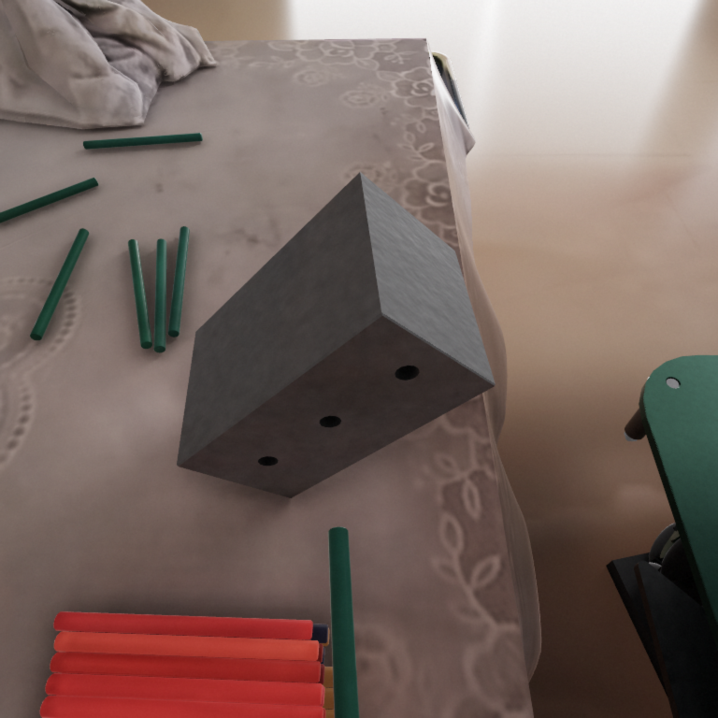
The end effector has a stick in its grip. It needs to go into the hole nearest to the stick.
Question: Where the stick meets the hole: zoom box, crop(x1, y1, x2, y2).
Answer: crop(130, 300, 490, 660)
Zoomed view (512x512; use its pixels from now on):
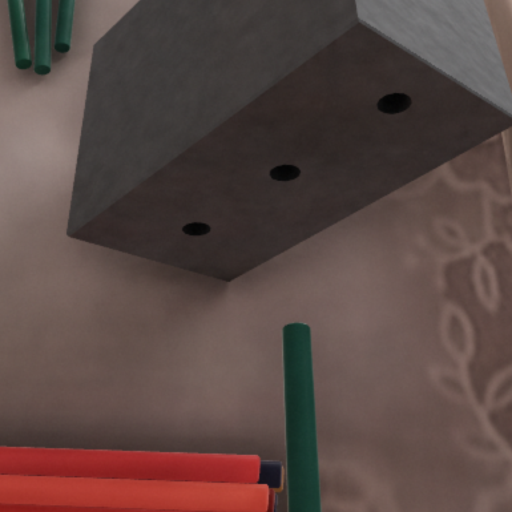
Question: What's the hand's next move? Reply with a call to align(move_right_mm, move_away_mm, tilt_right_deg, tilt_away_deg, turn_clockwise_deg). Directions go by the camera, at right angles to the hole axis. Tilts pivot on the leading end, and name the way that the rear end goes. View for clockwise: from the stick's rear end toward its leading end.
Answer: align(-0.3, -0.2, 1, 2, 0)
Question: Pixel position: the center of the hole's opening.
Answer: (285, 173)
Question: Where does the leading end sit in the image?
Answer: (295, 327)
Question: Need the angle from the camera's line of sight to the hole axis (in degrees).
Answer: 59
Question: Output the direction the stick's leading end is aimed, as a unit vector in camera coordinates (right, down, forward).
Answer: [-0.07, -0.77, 0.64]
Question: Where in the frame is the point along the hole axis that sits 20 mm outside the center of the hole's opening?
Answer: (290, 266)
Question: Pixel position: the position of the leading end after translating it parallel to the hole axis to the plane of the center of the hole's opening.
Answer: (286, 173)
